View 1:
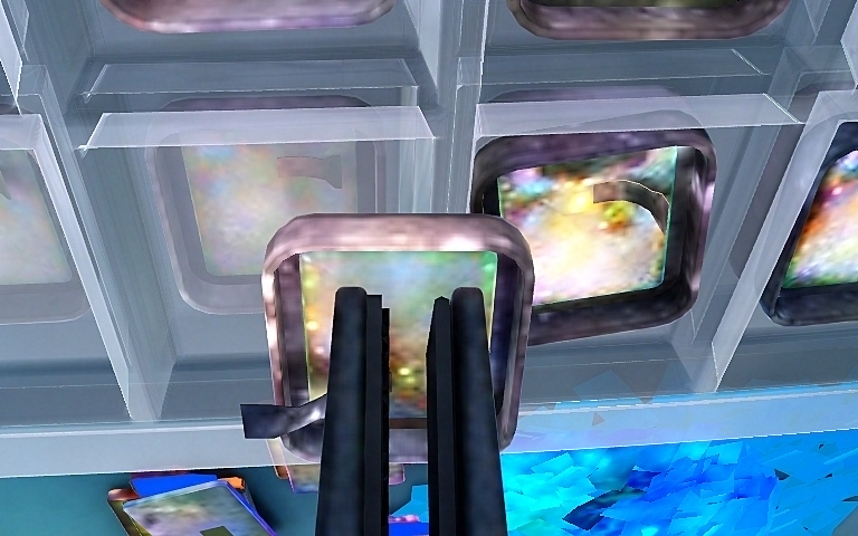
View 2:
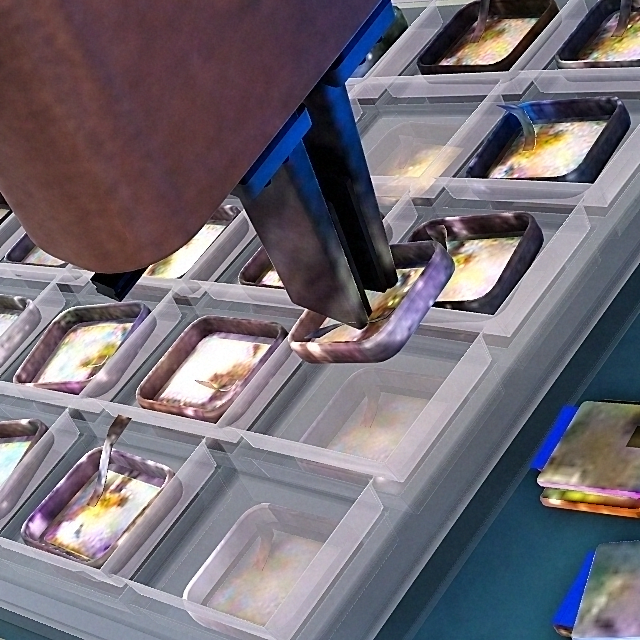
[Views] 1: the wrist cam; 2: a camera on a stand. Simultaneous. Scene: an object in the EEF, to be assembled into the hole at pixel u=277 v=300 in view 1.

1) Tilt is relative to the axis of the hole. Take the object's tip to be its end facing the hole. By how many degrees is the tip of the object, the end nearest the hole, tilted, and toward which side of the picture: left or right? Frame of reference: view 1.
3° to the right
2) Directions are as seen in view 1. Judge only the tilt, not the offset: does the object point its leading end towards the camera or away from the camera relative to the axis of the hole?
Away
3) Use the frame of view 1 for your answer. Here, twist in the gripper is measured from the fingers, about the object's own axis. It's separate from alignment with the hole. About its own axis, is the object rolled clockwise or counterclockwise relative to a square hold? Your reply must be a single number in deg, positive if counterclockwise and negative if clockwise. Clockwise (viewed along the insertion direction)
1
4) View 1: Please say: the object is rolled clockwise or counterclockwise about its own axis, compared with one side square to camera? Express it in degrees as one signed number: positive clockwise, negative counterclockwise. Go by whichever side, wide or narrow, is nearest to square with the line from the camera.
1
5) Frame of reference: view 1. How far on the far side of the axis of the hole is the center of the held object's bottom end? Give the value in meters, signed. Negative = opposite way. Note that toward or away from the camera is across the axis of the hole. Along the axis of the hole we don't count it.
0.000
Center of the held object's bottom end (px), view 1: (398, 326)
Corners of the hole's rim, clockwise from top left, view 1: (73, 146), (437, 138), (420, 408), (158, 421)
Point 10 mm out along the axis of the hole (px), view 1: (275, 347)
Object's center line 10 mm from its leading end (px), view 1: (398, 369)
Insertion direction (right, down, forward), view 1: [-0.09, -0.72, 0.69]
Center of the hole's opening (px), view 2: (352, 378)
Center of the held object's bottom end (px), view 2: (380, 314)
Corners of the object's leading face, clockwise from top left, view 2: (368, 268), (466, 260), (394, 365), (298, 366)
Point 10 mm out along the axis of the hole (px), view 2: (335, 354)
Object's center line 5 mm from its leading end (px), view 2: (370, 302)
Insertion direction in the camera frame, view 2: [0.48, 0.71, 0.52]
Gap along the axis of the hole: 0.006 m
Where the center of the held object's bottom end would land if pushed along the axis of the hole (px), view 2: (391, 330)
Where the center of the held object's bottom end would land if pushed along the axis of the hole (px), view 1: (395, 297)
